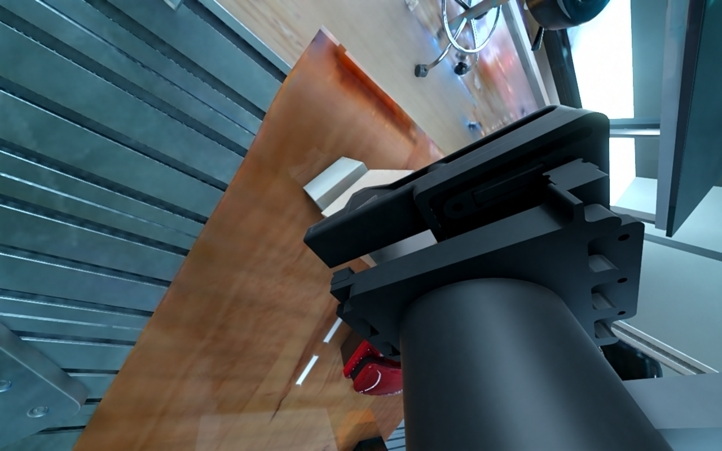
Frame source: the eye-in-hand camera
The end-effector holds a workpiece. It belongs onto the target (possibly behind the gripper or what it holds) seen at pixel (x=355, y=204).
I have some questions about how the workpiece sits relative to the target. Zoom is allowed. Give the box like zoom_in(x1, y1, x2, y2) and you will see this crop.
zoom_in(240, 110, 410, 280)
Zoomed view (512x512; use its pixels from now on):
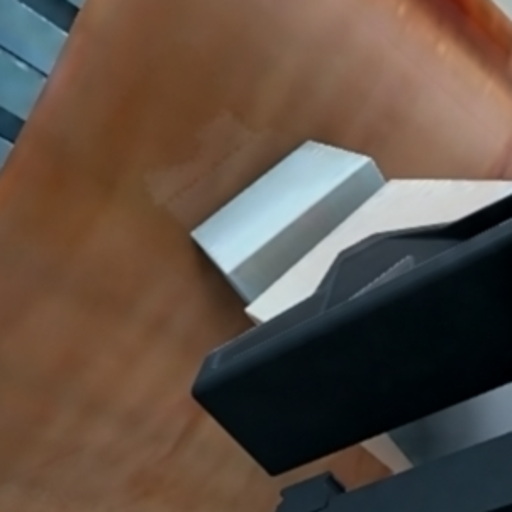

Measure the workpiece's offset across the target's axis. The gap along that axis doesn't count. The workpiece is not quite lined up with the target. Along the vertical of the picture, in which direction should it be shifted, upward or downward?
Upward

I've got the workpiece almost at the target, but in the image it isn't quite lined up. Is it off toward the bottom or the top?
bottom

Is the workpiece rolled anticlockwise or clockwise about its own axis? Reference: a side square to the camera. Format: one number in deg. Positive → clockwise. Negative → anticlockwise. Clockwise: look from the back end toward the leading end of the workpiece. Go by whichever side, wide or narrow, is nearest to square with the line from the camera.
+28

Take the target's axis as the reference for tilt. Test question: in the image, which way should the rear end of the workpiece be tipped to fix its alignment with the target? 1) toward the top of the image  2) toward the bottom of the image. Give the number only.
2
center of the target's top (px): x=347, y=283
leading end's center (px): x=374, y=316
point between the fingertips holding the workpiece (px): x=419, y=328
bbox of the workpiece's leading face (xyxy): [243, 178, 482, 442]
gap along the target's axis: 22.3 mm
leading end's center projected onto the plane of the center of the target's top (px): x=345, y=295
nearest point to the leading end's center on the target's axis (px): x=376, y=304
